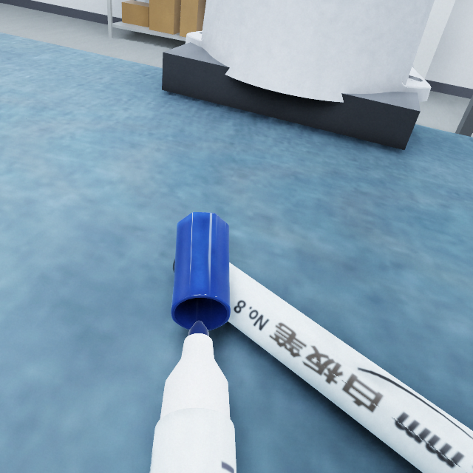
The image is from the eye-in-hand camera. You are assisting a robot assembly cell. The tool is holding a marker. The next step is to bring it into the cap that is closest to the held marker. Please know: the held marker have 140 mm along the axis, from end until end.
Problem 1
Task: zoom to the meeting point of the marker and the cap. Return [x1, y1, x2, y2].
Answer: [100, 230, 310, 440]
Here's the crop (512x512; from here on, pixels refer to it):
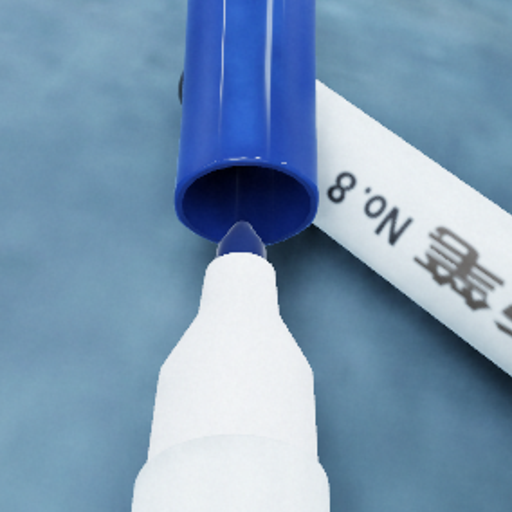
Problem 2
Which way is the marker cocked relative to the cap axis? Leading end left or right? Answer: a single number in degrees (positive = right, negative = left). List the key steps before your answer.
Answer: Leading end at [242, 226]
20 mm back along its center line: [235, 414]
If it were straight, that would be at [236, 429]
The difference has a component of 1.9 px left
At about 12.36 px/mm, that's 1.9 / 12.36 = 0.2 mm
Its tail end leans asin(0.2 / 20) = 1° that way, so its leading end points right
Final answer: 1
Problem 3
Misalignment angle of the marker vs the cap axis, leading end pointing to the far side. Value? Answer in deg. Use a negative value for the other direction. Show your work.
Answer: Leading end at [242, 226]
20 mm back along its center line: [235, 414]
If it were straight, that would be at [236, 429]
The difference has a component of 13.8 px to the near side
At about 5.63 px/mm, that's 13.8 / 5.63 = 2.5 mm
Its tail end leans asin(2.5 / 20) = 7° that way, so its leading end points to the far side
Final answer: 7
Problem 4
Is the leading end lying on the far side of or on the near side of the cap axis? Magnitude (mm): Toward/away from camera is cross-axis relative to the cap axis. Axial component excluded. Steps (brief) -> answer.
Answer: Leading end at [242, 226], cap at [246, 206]
Gap along the axis ≈ 3.9 mm
Pushed straight in, it lands at [243, 193]
Its miss has a component of 12.2 px to the near side
Scale that way ≈ 6.06 px/mm
Offset = 12.2 / 6.06 = 2.0 mm
Final answer: 2.0 mm to the near side
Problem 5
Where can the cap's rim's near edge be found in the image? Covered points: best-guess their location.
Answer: [247, 165]
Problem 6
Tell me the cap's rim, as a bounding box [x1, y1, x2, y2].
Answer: [182, 165, 311, 243]
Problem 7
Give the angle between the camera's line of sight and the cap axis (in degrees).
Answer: 54
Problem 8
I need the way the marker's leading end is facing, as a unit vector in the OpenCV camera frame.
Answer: [-0.05, -0.58, 0.81]
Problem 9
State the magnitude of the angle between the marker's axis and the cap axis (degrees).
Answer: 7
